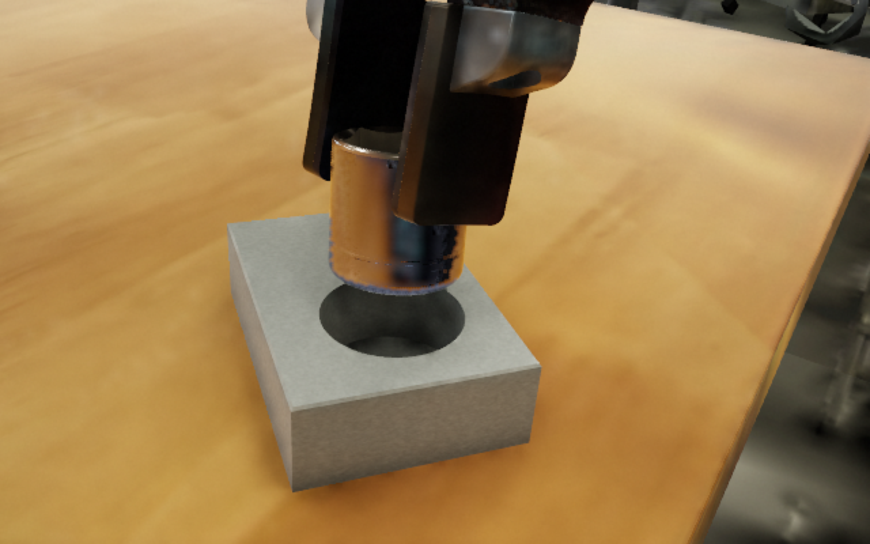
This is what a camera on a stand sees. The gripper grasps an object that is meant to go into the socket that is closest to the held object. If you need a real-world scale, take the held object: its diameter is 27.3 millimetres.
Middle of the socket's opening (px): (392, 313)
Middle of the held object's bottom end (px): (395, 273)
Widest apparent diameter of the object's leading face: 131 px
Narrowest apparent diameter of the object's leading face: 46 px
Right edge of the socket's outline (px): (465, 317)
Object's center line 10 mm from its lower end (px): (398, 226)
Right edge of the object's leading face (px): (460, 277)
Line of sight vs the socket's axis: 56°
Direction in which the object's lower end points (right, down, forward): [-0.07, 0.94, 0.35]
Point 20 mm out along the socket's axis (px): (397, 228)
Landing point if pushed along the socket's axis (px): (393, 308)
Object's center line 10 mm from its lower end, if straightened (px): (397, 230)
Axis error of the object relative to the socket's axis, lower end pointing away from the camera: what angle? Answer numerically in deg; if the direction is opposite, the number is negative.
-11
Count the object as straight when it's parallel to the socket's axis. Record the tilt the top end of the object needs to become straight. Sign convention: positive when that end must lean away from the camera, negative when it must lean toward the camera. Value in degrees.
-11°
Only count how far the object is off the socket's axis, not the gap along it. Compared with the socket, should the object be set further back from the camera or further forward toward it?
Further forward
